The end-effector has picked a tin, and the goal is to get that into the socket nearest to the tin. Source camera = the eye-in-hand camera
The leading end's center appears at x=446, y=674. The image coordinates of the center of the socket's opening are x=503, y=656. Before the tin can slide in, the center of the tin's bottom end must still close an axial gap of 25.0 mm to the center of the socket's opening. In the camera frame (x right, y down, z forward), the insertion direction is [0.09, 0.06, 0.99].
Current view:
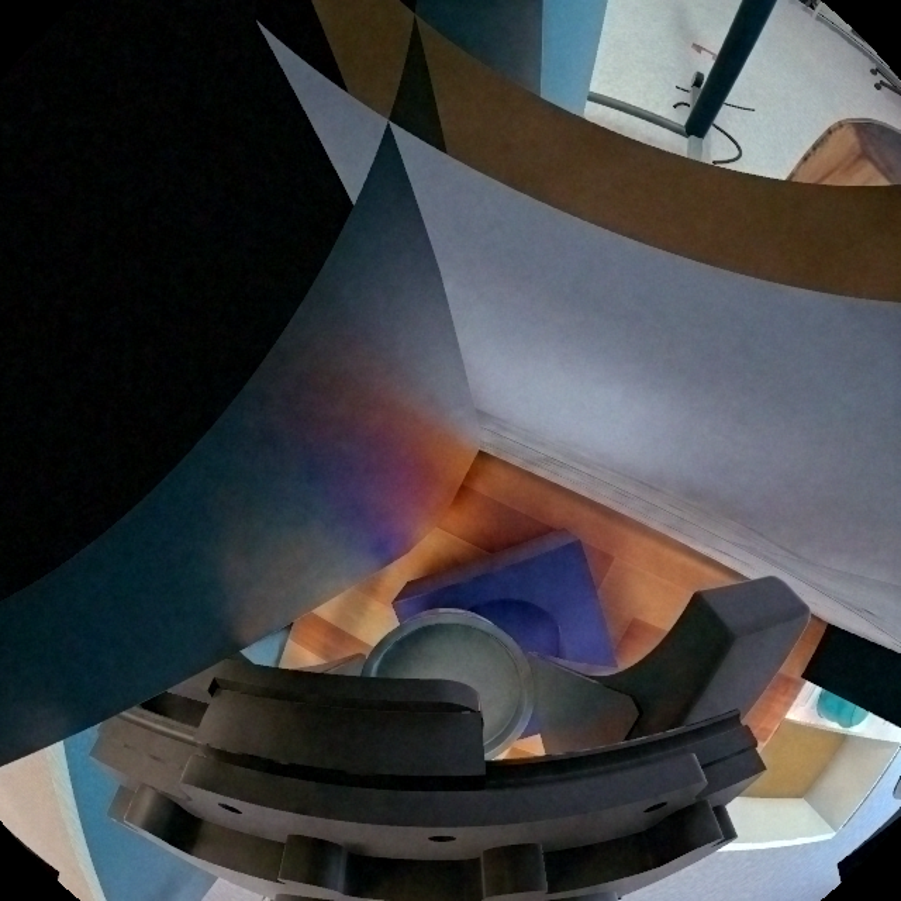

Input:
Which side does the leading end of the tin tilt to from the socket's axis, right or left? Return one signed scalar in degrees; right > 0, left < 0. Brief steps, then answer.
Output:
Leading end at x=446, y=674
10 mm back along its center line: x=446, y=680
If it were straight, that would be at x=444, y=684
The difference has a component of 2.2 px right
At about 2.38 px/mm, that's 2.2 / 2.38 = 0.9 mm
Its rear end leans asin(0.9 / 10) = 5° that way, so its leading end points left
=> -5
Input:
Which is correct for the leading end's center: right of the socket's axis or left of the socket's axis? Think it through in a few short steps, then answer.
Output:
Leading end at x=446, y=674, socket at x=503, y=656
Gap along the axis ≈ 25.0 mm
Pushed straight in, it lands at x=451, y=651
Its miss has a component of 52.5 px left
Scale that way ≈ 2.0 px/mm
Offset = 52.5 / 2.0 = 26.2 mm
=> left
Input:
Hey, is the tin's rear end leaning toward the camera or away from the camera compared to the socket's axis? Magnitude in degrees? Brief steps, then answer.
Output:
If it were straight, the tin would be seen about 29° from end-on
It's seen about 16° from end-on
Its rear end leans 29 - 16 = 13° toward the camera, so its leading end points away from the camera
=> toward, 13°
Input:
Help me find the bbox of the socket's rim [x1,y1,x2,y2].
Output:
[441, 598, 566, 706]
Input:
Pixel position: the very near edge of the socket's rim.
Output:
x=508, y=598
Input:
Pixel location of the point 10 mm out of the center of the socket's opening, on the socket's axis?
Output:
x=504, y=665
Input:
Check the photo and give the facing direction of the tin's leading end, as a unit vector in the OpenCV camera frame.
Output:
[-0.01, 0.27, 0.96]
